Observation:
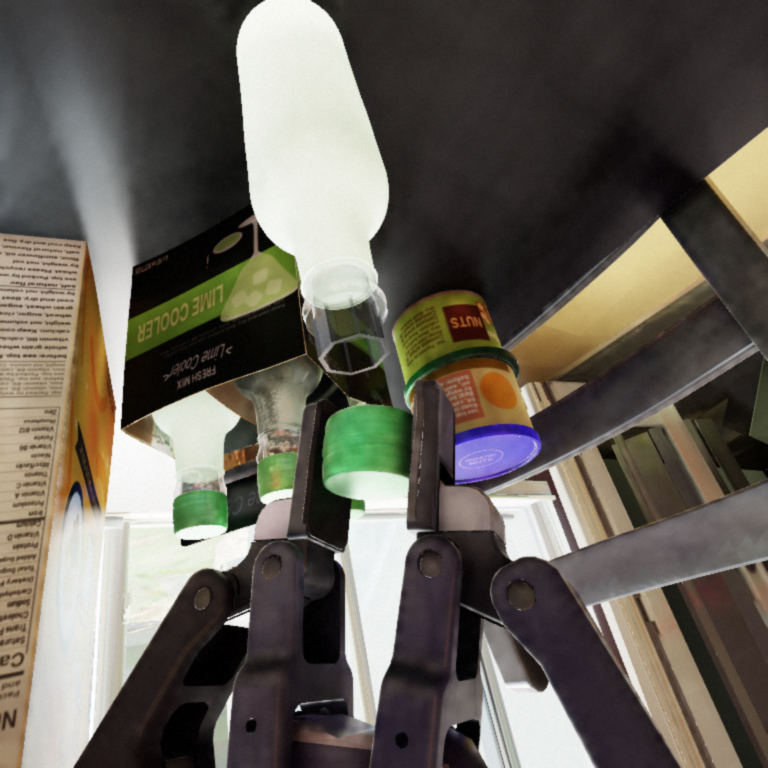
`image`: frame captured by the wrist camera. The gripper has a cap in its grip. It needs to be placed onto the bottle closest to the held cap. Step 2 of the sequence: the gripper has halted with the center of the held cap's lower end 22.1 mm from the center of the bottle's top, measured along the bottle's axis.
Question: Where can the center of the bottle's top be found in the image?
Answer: (354, 355)
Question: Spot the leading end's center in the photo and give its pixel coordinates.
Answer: (373, 424)
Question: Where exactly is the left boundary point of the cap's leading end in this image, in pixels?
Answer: (326, 425)
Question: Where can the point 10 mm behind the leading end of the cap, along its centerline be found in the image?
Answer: (372, 459)
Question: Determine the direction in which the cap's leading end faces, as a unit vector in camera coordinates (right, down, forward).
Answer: [0.02, -0.87, 0.50]
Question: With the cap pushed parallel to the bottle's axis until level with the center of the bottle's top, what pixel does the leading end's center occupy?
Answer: (359, 356)
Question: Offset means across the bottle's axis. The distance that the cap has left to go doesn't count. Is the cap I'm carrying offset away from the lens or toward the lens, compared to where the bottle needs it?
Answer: It's offset away from the lens.
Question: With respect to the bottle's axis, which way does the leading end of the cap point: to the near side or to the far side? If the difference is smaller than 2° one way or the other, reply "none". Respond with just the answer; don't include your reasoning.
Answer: none
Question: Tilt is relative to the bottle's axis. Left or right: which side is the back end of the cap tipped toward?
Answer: Left
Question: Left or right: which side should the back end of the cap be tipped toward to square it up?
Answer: Right
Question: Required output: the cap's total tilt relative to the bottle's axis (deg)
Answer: 13
